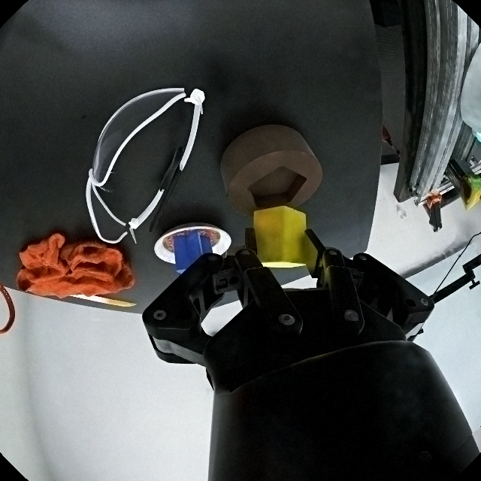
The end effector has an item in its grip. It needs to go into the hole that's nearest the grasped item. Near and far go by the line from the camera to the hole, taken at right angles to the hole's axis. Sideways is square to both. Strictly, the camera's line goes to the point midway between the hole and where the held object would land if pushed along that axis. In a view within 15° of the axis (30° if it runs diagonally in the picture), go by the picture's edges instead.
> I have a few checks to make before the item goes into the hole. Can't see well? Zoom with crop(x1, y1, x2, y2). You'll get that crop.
crop(200, 130, 380, 310)
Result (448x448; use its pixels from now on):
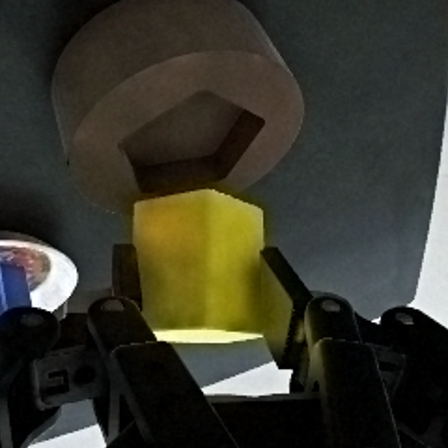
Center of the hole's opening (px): [191, 147]
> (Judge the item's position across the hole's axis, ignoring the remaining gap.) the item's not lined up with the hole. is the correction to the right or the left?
to the right
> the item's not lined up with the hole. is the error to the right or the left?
to the left
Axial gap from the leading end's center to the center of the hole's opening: 10.1 mm
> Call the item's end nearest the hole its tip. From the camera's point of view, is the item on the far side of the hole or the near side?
The far side
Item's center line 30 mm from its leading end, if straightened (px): [226, 295]
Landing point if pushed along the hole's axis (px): [187, 186]
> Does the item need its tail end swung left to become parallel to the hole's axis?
No
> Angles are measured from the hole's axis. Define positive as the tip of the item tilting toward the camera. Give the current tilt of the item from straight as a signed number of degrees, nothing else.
10
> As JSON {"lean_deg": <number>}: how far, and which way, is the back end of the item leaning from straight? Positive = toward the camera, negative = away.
{"lean_deg": -10}
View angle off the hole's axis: 54°
